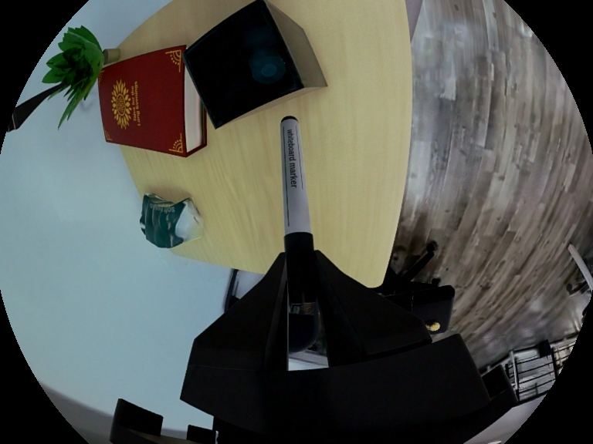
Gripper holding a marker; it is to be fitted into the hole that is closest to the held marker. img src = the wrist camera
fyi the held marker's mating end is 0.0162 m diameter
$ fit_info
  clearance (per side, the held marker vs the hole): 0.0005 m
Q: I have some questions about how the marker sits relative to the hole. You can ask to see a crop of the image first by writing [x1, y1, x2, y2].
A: [220, 40, 370, 190]
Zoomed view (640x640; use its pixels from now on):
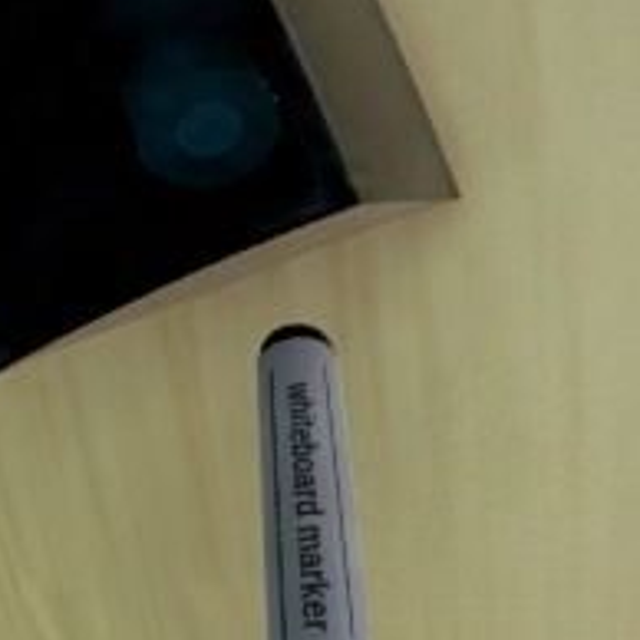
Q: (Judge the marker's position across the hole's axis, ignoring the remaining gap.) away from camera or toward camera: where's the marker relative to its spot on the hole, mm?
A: away from camera, 6.4 mm
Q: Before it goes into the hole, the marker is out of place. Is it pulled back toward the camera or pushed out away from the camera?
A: Pushed out
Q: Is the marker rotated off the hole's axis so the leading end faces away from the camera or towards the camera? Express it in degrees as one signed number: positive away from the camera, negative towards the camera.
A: +7
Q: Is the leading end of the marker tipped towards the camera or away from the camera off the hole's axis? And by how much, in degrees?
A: Away, 7°
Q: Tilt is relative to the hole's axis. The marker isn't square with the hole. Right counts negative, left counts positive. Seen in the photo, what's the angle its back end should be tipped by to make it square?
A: -10°
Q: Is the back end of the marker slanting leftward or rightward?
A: It slants leftward.
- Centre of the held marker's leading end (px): (296, 348)
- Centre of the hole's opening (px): (209, 129)
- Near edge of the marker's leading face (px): (286, 321)
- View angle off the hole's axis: 29°
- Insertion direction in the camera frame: [-0.27, -0.91, 0.32]
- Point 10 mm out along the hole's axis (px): (216, 146)
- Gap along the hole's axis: 87.2 mm
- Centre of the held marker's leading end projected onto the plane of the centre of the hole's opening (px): (213, 149)
